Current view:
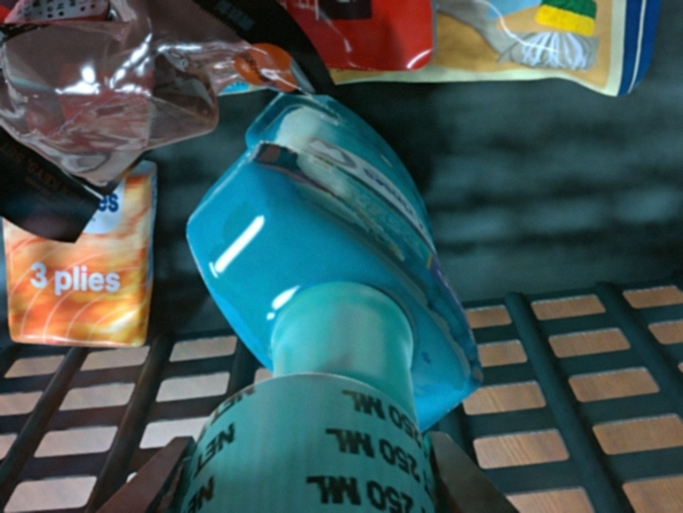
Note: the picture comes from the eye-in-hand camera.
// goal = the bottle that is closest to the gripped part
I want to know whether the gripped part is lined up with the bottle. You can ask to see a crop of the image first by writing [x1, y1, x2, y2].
[110, 93, 530, 513]
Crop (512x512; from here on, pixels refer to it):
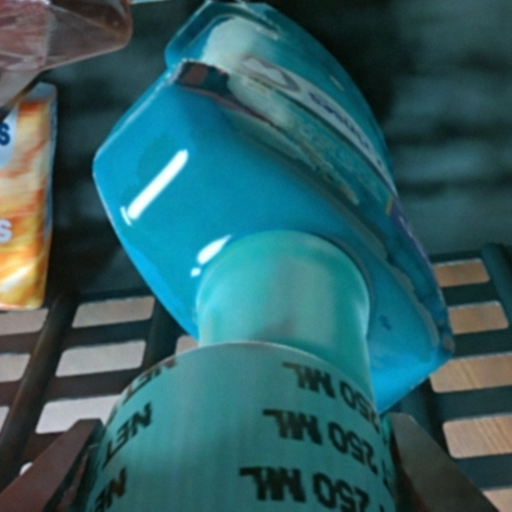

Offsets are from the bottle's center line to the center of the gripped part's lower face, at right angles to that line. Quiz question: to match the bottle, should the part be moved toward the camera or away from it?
Away from it

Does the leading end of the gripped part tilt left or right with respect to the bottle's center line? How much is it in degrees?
Left, 1°

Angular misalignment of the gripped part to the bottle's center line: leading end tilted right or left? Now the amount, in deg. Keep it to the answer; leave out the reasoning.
Left, 1°

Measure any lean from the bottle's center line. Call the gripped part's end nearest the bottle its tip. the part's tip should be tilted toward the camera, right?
no

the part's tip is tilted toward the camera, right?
yes

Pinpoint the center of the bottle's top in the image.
(282, 428)

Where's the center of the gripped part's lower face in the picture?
(244, 447)

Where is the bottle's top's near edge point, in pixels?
(286, 347)

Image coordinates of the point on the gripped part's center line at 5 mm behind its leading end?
(243, 479)

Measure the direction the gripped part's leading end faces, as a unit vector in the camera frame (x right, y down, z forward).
[-0.02, -0.45, 0.89]

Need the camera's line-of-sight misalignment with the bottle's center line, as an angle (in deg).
39°

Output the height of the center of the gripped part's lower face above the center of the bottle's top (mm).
5.6 mm

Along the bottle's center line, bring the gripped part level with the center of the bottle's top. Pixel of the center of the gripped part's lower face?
(246, 416)

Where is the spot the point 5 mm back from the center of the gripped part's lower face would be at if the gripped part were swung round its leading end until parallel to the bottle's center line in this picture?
(242, 477)
